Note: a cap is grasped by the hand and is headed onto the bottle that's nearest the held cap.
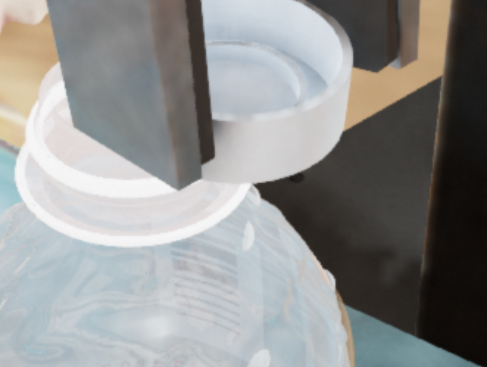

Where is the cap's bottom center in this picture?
[230, 111]
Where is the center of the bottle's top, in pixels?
[131, 90]
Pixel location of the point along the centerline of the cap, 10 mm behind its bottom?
[233, 57]
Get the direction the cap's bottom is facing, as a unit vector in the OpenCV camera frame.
[-0.02, 0.82, 0.57]
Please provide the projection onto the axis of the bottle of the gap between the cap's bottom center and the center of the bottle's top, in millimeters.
5.3 mm
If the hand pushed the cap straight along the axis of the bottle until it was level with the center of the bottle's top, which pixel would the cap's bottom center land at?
[230, 139]
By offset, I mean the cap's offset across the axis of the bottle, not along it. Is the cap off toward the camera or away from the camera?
toward the camera
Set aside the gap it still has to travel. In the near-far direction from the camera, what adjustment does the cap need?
Move it farther from the camera.
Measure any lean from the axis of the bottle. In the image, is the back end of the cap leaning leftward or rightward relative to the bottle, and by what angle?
Rightward, 3°
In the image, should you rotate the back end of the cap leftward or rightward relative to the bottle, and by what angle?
Leftward, 3°
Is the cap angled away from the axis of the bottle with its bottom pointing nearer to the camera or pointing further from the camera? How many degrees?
Further, 3 degrees
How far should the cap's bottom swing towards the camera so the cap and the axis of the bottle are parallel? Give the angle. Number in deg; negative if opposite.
3
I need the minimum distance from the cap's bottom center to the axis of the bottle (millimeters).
20.3 mm
